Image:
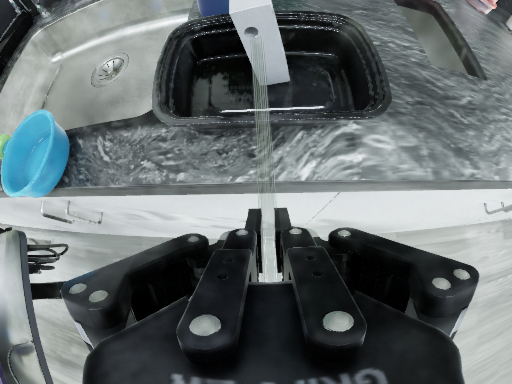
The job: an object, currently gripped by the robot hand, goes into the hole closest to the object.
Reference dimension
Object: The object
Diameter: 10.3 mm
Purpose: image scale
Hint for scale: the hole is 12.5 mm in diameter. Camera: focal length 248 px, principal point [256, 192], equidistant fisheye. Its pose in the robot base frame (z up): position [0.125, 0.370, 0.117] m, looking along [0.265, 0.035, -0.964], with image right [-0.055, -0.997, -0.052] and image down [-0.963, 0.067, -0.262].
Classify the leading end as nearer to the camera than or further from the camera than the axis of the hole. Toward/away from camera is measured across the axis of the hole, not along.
Nearer
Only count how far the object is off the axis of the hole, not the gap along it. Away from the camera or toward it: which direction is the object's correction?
Away from the camera.
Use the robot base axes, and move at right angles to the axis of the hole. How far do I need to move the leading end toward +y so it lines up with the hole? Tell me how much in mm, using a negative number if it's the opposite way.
4.1
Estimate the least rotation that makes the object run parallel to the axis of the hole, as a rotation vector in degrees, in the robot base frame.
[0, -1, 1]
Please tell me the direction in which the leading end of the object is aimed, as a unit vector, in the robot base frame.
[1.00, -0.01, -0.02]
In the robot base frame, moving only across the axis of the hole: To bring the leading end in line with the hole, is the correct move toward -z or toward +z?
-z
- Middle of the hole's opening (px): [251, 32]
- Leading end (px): [256, 39]
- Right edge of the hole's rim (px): [258, 31]
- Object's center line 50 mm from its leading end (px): [259, 82]
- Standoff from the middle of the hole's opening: 13.5 mm
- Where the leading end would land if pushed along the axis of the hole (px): [255, 30]
